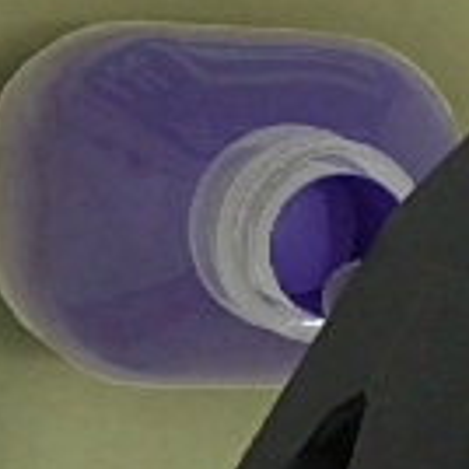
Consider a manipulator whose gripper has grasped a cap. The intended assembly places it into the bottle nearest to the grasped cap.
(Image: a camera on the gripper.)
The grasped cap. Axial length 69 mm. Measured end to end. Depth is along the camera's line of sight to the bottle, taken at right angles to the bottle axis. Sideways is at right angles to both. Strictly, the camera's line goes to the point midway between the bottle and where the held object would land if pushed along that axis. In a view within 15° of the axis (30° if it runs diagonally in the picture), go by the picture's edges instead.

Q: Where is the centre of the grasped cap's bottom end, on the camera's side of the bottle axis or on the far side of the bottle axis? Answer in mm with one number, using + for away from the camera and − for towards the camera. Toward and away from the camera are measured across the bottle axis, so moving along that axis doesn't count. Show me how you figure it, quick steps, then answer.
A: Leading end at (351, 295), bottle at (343, 247)
Gap along the axis ≈ 23.9 mm
Pushed straight in, it lands at (241, 247)
Its miss has a component of 93.9 px towards the camera
Scale that way ≈ 15.71 px/mm
Offset = 93.9 / 15.71 = 6.0 mm
So: -6.0

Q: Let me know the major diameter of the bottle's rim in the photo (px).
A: 147 px

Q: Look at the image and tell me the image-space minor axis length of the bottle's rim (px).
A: 139 px

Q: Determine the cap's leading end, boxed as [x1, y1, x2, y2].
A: [314, 258, 387, 332]

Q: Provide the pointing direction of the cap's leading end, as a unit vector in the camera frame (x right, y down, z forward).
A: [-0.36, -0.05, 0.93]
